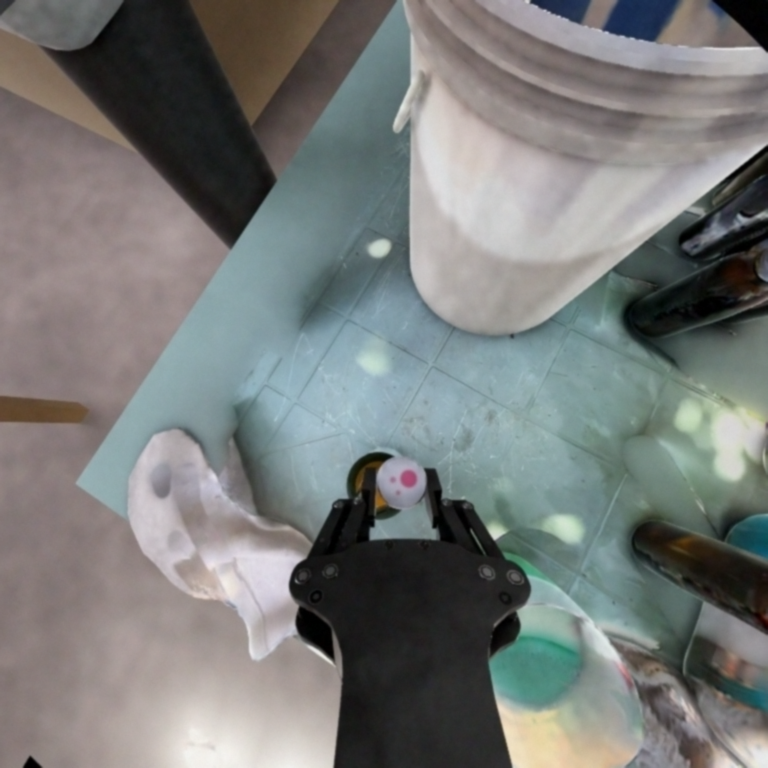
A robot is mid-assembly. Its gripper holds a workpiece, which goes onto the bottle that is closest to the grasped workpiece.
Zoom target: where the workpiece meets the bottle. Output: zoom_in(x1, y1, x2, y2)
zoom_in(330, 390, 500, 560)
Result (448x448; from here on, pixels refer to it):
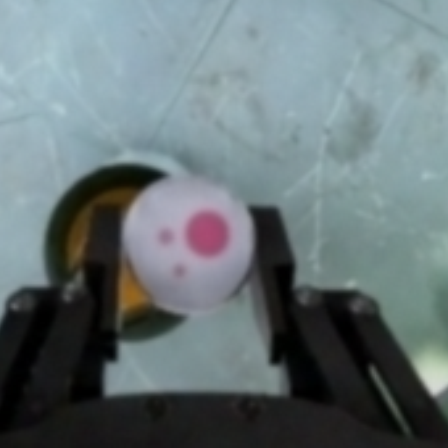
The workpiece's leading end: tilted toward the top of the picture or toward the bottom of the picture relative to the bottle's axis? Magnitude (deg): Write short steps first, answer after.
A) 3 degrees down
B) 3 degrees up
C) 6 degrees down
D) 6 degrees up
Leading end at (184, 238)
10 mm back along its center line: (187, 241)
If it were straight, that would be at (184, 246)
The difference has a component of 5.1 px toward the top of the picture
At about 4.64 px/mm, that's 5.1 / 4.64 = 1.1 mm
Its back end leans asin(1.1 / 10) = 6° that way, so its leading end points toward the bottom of the picture
So: C
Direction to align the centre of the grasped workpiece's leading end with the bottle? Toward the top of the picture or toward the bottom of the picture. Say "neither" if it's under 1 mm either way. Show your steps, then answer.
Leading end at (184, 238), bottle at (117, 281)
Gap along the axis ≈ 6.2 mm
Pushed straight on, it lands at (184, 234)
Its miss has a component of 48.0 px toward the top of the picture
Scale that way ≈ 4.27 px/mm
Offset = 48.0 / 4.27 = 11.2 mm
So: Down
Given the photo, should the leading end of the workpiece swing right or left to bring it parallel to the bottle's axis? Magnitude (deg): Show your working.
Leading end at (184, 238)
10 mm back along its center line: (187, 241)
If it were straight, that would be at (184, 246)
The difference has a component of 3.1 px right
At about 4.47 px/mm, that's 3.1 / 4.47 = 0.7 mm
Its back end leans asin(0.7 / 10) = 4° that way, so its leading end points left
So: Right, 4 degrees
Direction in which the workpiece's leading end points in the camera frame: [-0.01, 0.27, 0.96]
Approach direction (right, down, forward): [0.06, 0.16, 0.99]
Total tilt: 8 degrees
